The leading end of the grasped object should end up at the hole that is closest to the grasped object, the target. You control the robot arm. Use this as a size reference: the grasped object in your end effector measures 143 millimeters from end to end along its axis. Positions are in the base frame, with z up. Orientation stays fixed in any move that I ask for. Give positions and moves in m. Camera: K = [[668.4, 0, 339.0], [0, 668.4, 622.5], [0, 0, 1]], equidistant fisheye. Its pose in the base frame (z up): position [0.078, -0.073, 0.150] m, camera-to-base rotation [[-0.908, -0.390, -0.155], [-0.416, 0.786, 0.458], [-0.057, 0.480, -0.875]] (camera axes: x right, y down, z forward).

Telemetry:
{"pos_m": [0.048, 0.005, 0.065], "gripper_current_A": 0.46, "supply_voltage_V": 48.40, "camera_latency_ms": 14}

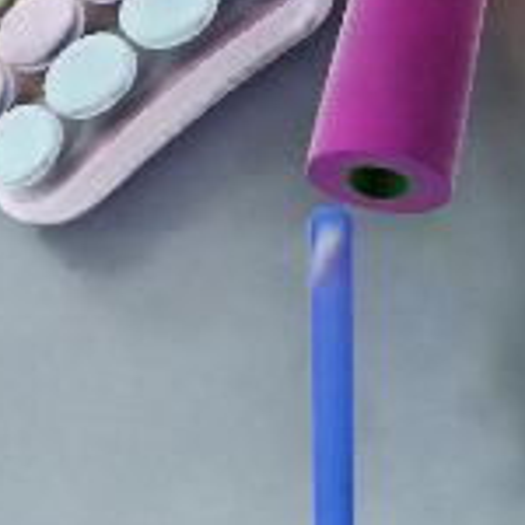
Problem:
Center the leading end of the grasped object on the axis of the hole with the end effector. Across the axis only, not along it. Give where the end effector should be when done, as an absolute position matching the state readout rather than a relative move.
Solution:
[0.042, 0.005, 0.062]
